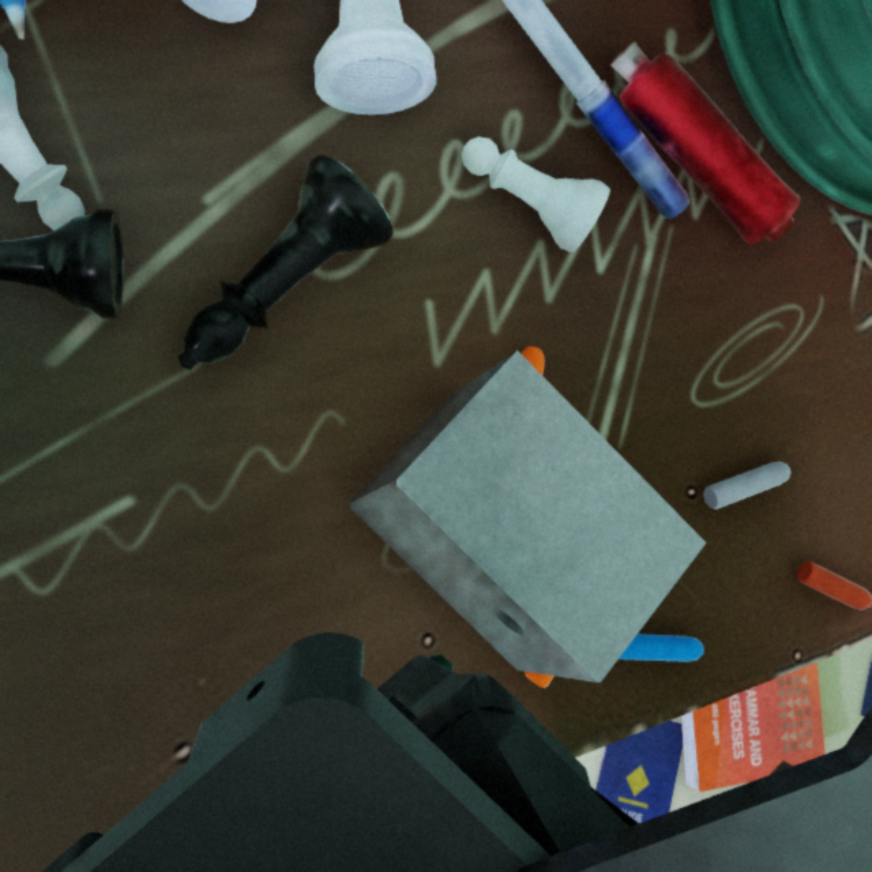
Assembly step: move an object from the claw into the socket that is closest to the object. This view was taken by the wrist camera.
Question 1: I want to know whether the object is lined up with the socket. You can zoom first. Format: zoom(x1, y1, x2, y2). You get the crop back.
zoom(400, 530, 580, 710)
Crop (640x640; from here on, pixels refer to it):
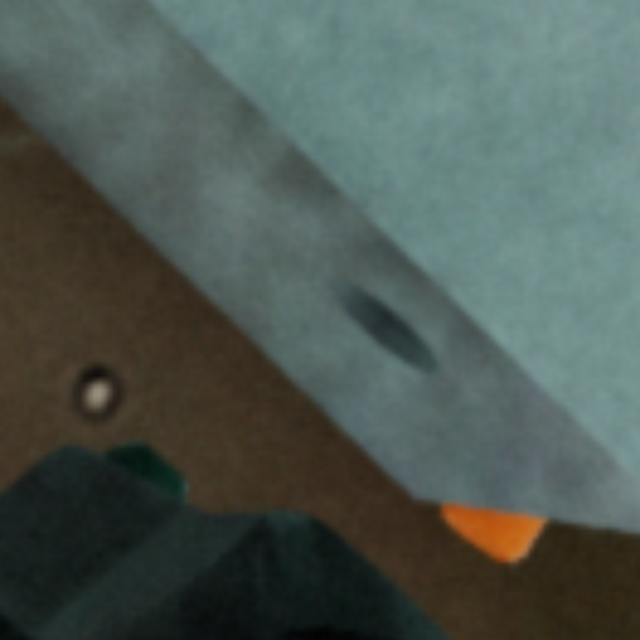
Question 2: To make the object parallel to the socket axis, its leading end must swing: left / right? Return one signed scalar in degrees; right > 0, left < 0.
-2
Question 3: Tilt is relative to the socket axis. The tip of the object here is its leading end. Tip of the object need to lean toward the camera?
No
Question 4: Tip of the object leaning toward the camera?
Yes
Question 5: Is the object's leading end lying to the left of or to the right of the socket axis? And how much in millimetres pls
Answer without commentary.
5 mm left
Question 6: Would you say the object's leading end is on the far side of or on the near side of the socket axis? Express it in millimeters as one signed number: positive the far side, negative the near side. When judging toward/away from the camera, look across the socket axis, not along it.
-4
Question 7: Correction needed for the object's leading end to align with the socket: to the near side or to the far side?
Far side
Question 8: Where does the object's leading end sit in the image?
(164, 462)
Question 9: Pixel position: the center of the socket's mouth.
(383, 326)
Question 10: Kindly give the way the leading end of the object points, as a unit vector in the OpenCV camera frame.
[0.67, -0.71, 0.23]
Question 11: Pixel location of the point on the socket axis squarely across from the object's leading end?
(219, 526)
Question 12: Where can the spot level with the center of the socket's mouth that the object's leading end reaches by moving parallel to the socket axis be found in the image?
(333, 259)
